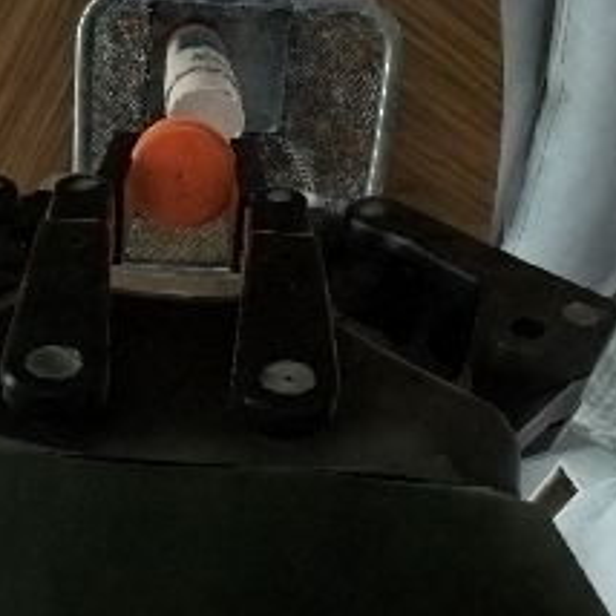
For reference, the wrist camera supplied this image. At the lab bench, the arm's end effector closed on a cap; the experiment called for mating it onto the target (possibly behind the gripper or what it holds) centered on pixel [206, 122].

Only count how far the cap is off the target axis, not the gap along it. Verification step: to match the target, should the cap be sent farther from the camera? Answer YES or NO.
NO
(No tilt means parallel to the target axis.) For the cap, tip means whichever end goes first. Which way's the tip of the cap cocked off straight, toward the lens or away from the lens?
Away
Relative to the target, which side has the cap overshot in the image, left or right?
Left
